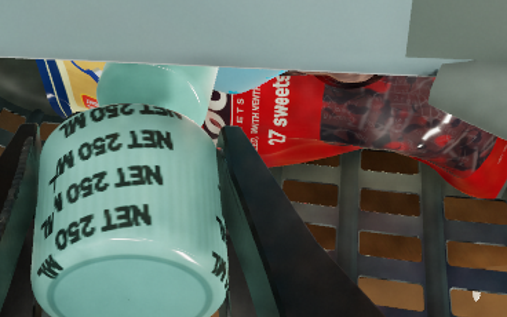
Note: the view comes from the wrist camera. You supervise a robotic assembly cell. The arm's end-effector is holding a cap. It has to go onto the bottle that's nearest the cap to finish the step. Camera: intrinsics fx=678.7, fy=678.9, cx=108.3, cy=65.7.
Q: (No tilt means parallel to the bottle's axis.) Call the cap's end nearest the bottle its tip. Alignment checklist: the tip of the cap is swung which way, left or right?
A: left
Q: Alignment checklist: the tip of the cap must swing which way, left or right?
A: right
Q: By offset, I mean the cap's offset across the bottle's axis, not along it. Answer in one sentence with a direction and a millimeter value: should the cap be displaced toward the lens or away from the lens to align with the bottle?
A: It should be displaced 5 mm away from the lens.
